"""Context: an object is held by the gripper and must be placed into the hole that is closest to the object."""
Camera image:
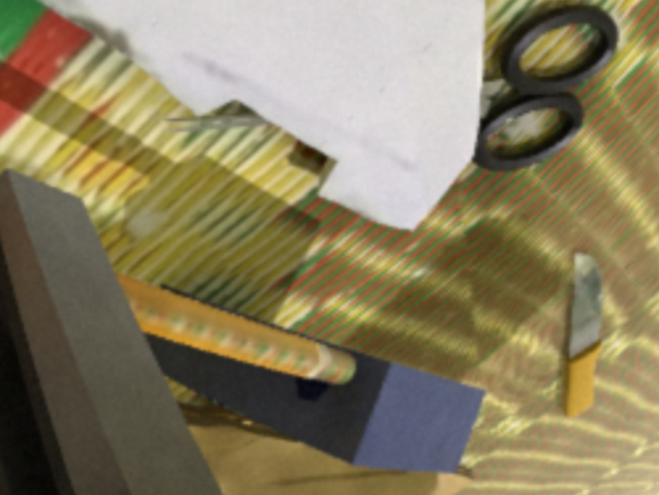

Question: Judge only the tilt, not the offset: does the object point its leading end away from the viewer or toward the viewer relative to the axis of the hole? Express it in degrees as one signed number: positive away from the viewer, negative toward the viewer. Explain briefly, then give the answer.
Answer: If it were straight, the object would be seen about 35° from end-on
It's seen about 34° from end-on
Its tail end leans 35 - 34 = 1° toward the viewer, so its leading end points away from the viewer
Answer: 1
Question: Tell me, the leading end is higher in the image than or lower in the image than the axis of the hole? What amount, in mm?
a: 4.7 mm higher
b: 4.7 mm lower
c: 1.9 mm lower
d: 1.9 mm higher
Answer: a
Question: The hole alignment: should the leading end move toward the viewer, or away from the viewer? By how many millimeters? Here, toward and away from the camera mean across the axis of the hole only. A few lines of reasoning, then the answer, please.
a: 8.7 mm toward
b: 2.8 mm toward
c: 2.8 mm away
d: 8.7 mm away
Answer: Leading end at (343, 368), hole at (311, 382)
Gap along the axis ≈ 2.7 mm
Pushed straight in, it lands at (350, 370)
Its miss has a component of 33.1 px toward the viewer
Scale that way ≈ 3.81 px/mm
Offset = 33.1 / 3.81 = 8.7 mm
Answer: d
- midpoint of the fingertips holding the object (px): (0, 234)
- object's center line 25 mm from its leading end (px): (268, 347)
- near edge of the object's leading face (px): (357, 372)
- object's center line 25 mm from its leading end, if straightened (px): (268, 345)
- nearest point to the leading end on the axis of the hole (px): (304, 380)
